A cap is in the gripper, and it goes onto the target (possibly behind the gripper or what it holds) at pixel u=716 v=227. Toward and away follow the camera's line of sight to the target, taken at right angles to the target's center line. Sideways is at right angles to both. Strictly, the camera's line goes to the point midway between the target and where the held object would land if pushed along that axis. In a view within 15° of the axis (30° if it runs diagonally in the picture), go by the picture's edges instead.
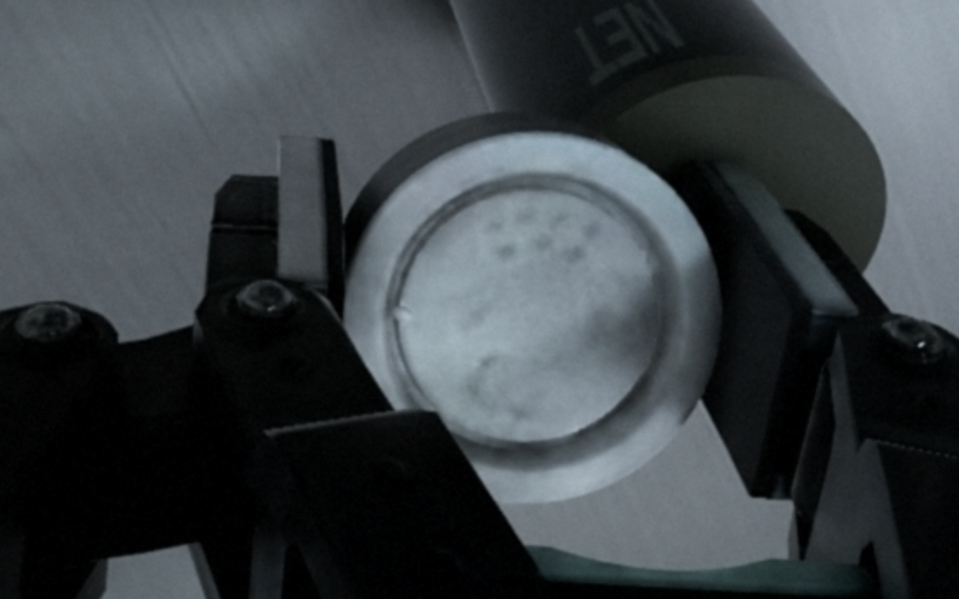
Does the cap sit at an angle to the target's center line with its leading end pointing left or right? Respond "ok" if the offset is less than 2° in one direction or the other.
Left
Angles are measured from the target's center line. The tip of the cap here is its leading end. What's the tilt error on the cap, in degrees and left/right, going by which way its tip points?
8° left
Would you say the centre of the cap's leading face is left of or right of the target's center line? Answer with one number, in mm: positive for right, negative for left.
-24.7
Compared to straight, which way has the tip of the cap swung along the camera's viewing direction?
Away from the camera
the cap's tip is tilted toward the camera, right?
no
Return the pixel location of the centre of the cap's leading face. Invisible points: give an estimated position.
[507, 286]
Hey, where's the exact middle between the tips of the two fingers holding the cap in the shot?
[496, 211]
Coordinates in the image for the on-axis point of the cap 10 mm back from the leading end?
[525, 314]
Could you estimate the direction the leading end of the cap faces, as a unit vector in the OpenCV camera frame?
[-0.05, -0.14, 0.99]
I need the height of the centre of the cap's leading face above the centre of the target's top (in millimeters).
8.0 mm
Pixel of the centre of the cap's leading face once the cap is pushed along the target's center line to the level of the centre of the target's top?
[496, 247]
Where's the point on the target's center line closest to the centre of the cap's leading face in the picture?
[737, 265]
